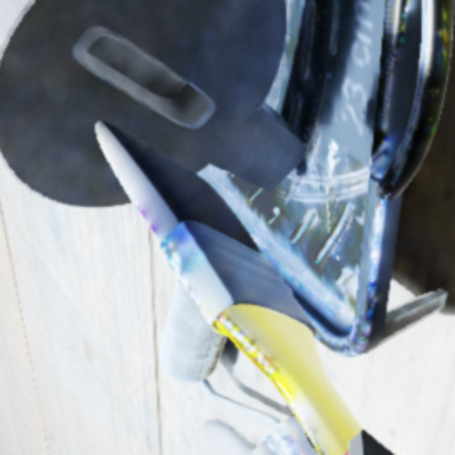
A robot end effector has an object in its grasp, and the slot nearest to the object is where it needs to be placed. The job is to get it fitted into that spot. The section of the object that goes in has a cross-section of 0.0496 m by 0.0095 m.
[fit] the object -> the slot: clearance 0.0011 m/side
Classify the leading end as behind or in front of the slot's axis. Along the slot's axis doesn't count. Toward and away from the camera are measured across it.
behind
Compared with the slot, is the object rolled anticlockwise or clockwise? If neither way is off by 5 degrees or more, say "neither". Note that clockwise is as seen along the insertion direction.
neither
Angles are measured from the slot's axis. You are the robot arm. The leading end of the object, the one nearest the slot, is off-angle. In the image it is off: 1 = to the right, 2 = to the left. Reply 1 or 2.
1
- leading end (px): x=152, y=155
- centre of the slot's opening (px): x=150, y=82
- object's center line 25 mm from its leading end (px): x=192, y=216
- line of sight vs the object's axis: 51 degrees
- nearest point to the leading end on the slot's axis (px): x=177, y=115
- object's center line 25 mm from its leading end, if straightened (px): x=197, y=212
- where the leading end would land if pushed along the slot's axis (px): x=127, y=122
